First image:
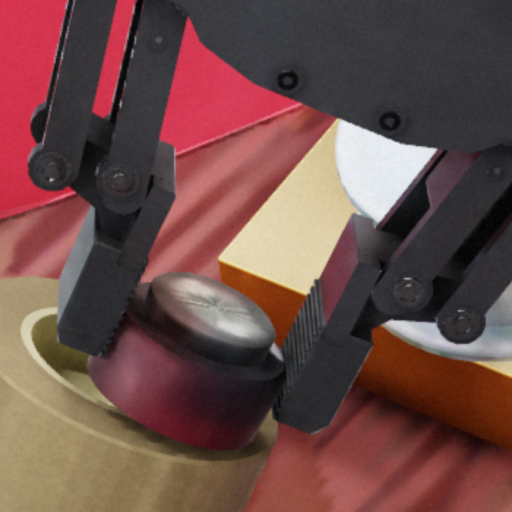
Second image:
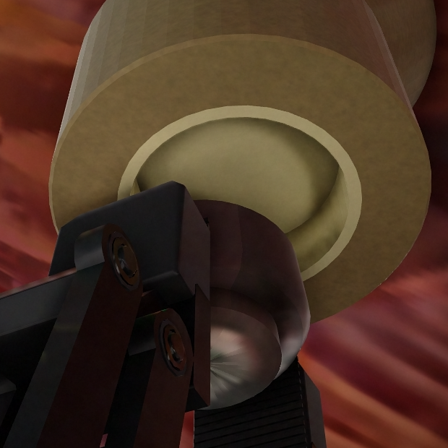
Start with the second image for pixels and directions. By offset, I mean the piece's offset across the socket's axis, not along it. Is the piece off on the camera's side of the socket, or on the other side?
the other side
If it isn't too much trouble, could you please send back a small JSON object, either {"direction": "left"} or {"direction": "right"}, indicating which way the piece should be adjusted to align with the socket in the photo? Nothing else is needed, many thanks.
{"direction": "right"}
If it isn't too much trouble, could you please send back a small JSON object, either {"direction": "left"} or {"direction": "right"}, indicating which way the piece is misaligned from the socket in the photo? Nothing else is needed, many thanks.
{"direction": "left"}
